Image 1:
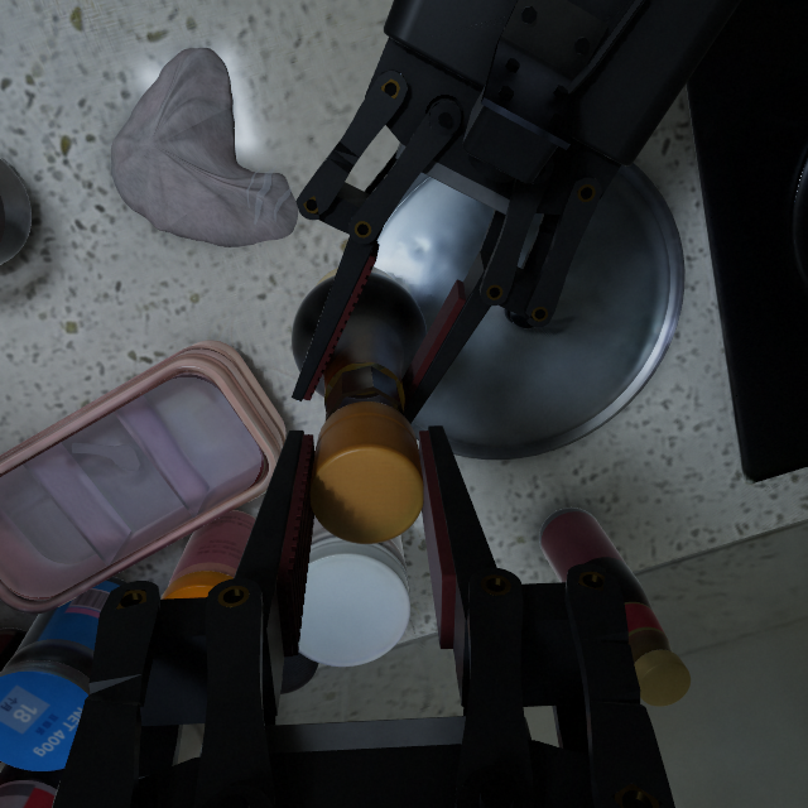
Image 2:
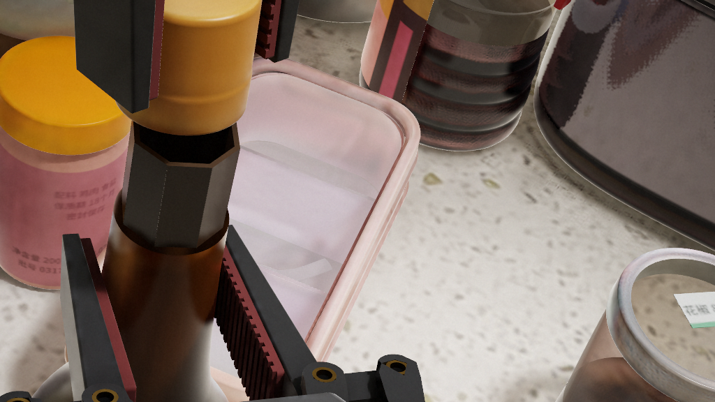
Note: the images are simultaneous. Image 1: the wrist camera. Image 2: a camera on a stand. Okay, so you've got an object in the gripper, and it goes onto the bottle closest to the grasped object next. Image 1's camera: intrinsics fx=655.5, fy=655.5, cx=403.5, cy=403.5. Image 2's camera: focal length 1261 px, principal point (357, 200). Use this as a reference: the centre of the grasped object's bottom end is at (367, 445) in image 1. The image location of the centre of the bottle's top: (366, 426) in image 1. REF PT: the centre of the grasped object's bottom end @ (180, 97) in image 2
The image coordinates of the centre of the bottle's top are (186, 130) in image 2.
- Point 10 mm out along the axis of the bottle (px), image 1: (367, 437)
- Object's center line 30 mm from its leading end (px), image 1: (367, 494)
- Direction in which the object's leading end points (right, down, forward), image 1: [-0.05, -0.41, 0.91]
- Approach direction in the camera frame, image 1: [-0.08, -0.30, 0.95]
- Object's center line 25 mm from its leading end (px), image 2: (188, 10)
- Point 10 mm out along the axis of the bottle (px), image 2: (191, 99)
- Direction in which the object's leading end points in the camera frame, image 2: [-0.16, 0.78, 0.60]
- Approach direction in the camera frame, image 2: [-0.22, 0.71, 0.67]
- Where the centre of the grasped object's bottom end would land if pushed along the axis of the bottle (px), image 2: (176, 120)
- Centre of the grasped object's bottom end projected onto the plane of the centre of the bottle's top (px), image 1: (366, 438)
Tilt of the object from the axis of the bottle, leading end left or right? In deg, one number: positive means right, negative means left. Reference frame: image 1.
2
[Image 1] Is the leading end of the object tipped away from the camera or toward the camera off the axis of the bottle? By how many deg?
Toward, 6 deg
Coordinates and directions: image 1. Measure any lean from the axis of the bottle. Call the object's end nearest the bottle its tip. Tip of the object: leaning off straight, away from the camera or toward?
Toward
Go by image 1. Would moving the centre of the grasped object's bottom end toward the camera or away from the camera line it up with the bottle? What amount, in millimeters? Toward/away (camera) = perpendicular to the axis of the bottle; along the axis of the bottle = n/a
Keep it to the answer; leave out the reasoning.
Toward, 4.1 mm
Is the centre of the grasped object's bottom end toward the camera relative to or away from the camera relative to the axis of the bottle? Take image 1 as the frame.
Away
